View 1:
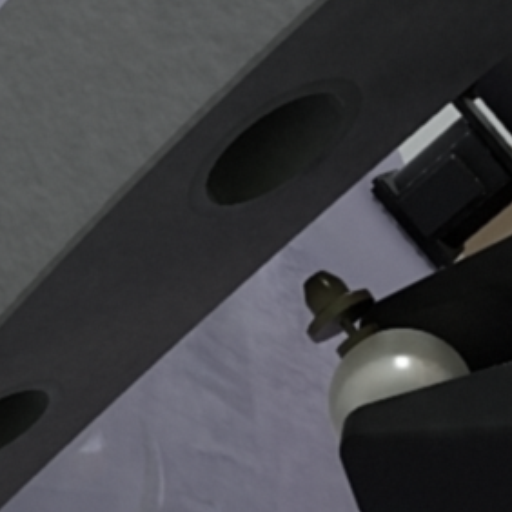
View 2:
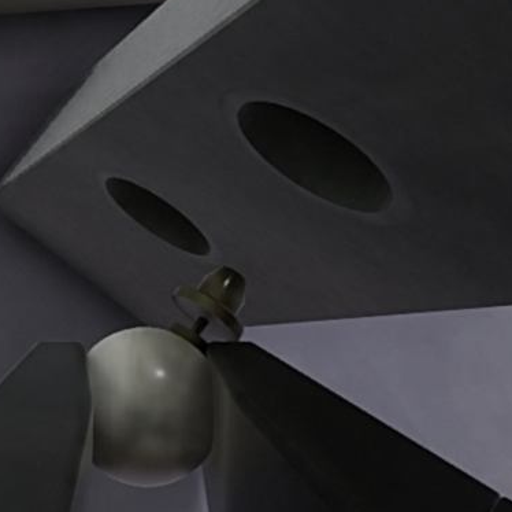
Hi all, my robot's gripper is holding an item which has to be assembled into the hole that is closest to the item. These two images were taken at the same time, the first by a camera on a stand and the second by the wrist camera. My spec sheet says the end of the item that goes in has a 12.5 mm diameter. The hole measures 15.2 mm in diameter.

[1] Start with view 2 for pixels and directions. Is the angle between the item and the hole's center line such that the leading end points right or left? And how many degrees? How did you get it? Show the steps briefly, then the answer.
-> Leading end at x=236, y=272
20 mm back along its center line: x=104, y=465
If it were straight, that would be at x=106, y=467
The difference has a component of 2.4 px left
At about 12.39 px/mm, that's 2.4 / 12.39 = 0.2 mm
Its rear end leans asin(0.2 / 20) = 1° that way, so its leading end points right
So: 1 degree right
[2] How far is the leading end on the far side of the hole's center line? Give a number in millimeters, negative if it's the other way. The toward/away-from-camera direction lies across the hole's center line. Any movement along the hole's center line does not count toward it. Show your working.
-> View 2: leading end at x=236, y=272, hole at x=312, y=158
View 1: leading end at x=313, y=276, hole at x=276, y=150
Let g be the gap along the axis, d the offset away from view 2's camera, and s the offset to the right in view 2
s ≈ 0.0 mm
In view 2 it looks 12.0 mm out along the axis: 0.93 g + 0.37 d = 12.0
In view 1 it looks -4.1 mm across the axis (right is positive): -0.87 d + 0.5 s = -4.1
Solving: g = 11.0 mm, d = 4.7 mm
So: 4.7
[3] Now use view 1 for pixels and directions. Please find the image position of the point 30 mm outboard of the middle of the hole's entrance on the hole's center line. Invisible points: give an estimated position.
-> x=474, y=419
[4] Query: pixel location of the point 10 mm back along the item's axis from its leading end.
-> x=376, y=366
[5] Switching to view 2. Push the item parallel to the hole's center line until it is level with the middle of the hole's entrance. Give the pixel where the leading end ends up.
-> x=301, y=174
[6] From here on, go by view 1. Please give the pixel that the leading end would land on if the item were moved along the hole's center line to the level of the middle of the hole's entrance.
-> x=247, y=185
